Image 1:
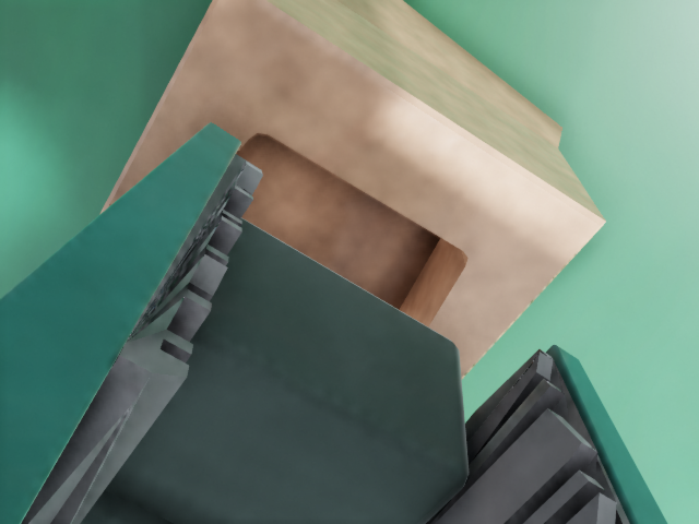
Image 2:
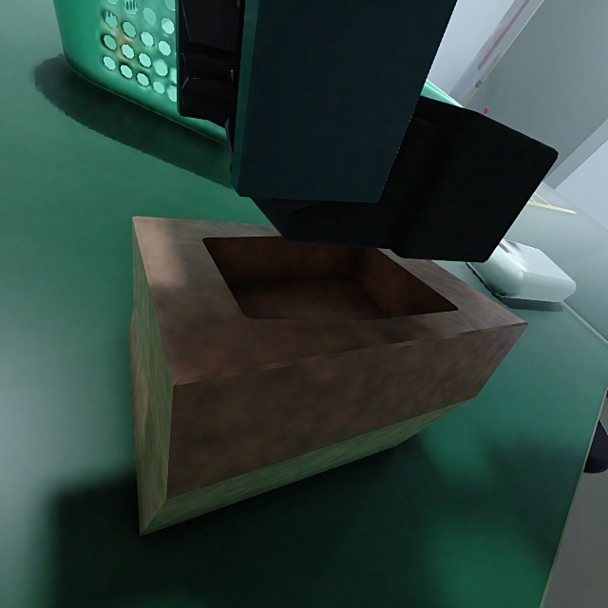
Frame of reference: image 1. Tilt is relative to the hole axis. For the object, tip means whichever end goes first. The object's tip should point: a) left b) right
a
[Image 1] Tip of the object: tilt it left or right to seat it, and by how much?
Left by 4°
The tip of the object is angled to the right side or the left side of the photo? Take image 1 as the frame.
It is angled to the right side.
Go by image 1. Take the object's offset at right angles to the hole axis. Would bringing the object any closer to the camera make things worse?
No
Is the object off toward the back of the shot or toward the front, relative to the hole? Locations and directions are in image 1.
Toward the back
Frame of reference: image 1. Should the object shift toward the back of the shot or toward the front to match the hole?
Toward the front
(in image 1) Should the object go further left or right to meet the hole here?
right
